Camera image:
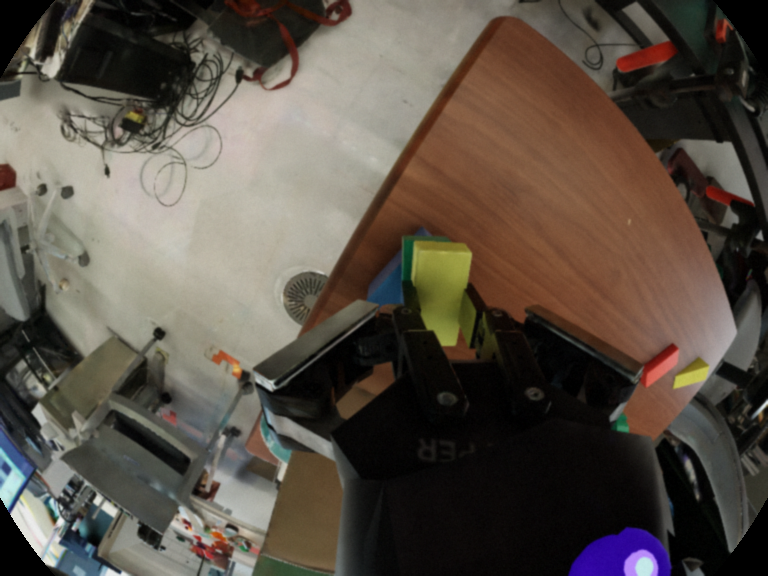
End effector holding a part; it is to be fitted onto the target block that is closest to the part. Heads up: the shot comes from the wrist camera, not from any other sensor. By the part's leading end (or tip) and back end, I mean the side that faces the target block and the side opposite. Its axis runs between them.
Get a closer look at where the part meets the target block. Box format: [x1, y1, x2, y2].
[350, 200, 530, 380]
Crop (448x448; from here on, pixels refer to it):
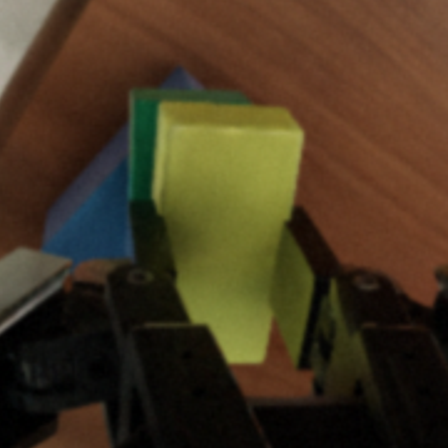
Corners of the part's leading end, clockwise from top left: (158, 99), (288, 106), (252, 328), (140, 326)
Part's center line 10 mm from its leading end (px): (216, 245)
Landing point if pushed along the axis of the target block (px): (207, 215)
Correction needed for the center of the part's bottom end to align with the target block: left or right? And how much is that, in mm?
Left, 5.1 mm
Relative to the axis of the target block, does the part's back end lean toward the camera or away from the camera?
Away
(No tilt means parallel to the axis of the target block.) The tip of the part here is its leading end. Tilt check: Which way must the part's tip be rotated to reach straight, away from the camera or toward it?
The tip must be rotated 5° away from the camera.
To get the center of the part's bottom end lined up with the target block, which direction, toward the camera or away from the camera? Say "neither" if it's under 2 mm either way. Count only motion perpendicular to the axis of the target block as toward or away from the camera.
neither
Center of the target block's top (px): (188, 223)
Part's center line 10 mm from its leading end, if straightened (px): (216, 241)
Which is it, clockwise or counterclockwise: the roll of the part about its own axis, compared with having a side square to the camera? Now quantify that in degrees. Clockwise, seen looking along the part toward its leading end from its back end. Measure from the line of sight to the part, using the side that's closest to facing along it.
Clockwise, 21 degrees
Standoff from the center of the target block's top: 5.6 mm
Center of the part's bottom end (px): (210, 224)
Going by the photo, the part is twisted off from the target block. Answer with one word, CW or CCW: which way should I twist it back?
CCW
